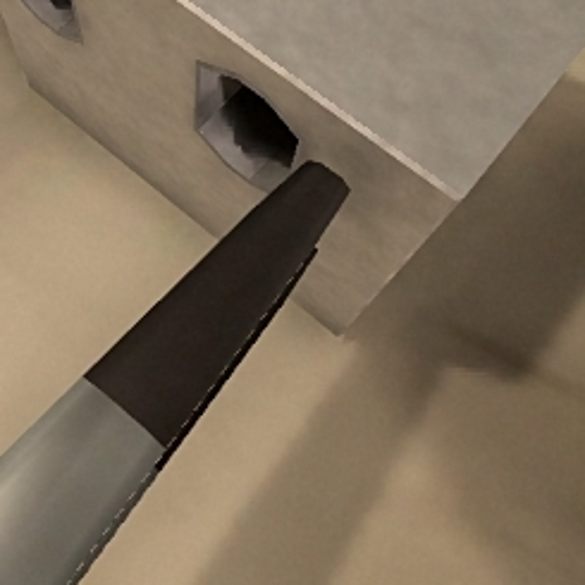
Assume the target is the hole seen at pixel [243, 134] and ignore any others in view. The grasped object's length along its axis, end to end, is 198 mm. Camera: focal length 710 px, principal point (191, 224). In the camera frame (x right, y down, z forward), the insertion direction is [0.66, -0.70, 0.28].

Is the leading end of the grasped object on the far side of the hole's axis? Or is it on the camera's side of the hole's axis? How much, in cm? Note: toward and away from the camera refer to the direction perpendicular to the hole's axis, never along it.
Camera's side, 0.6 cm
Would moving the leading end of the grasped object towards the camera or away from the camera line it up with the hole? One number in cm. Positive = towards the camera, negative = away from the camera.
-0.6
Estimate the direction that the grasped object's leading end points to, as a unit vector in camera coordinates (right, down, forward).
[0.63, -0.66, 0.41]
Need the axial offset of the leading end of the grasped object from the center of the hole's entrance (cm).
0.4 cm
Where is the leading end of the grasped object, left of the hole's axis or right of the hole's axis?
Right
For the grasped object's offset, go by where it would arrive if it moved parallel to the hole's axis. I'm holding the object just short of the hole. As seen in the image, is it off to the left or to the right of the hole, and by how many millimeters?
To the right, 11 mm
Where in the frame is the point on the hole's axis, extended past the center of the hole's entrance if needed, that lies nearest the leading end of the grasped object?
(221, 157)
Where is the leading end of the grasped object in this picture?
(312, 210)
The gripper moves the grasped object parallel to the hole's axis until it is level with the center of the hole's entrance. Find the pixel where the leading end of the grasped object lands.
(335, 184)
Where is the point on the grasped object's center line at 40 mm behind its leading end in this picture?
(43, 521)
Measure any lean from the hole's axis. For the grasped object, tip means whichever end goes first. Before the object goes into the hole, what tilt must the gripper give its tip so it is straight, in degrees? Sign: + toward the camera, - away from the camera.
+8°
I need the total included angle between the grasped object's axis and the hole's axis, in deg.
8°
